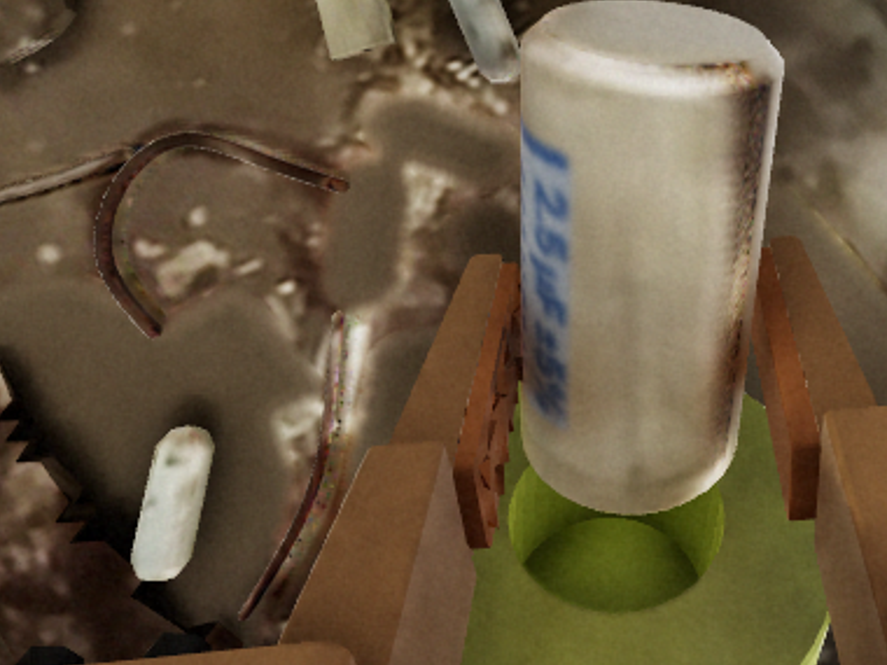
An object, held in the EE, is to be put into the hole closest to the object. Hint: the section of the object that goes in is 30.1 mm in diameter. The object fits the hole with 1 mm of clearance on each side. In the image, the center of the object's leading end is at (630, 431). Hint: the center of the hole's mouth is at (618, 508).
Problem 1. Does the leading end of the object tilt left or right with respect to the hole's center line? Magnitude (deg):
1 degree right
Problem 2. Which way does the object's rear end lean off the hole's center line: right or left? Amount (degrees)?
1 degree left
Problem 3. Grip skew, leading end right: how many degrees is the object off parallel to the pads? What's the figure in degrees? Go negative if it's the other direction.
-7
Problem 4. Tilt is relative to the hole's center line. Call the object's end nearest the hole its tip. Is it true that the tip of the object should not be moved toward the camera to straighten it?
Yes
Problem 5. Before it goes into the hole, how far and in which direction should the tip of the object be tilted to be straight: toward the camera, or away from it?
3° away from the camera
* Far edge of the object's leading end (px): (639, 361)
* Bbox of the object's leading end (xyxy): [521, 361, 735, 520]
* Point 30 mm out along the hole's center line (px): (636, 357)
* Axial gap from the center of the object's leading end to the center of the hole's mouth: 16.3 mm
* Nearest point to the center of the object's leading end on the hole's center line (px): (627, 431)
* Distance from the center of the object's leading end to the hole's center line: 0.4 mm
